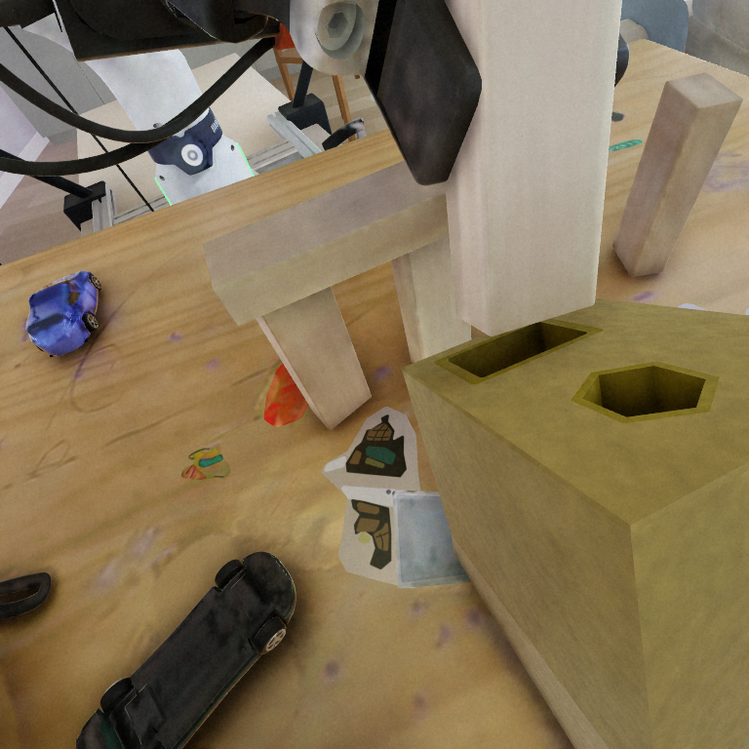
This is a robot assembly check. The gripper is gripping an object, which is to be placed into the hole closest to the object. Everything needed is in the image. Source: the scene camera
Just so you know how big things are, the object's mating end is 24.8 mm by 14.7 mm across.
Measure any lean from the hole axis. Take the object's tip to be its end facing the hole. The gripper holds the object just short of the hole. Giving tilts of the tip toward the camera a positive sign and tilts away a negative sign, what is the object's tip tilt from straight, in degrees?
-6°
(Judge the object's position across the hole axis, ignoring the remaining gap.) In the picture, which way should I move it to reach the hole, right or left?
left
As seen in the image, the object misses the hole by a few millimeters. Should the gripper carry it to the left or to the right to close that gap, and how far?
To the left, 3 mm
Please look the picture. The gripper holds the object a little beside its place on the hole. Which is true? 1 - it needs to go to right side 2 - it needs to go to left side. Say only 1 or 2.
2
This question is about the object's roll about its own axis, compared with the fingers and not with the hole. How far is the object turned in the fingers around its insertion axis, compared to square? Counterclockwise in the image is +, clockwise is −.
-5°
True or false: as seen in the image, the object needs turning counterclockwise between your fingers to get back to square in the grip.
True
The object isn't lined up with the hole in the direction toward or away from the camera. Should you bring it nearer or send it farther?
Farther
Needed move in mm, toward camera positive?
-3 mm
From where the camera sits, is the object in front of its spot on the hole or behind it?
in front
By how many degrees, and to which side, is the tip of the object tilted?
9° to the left
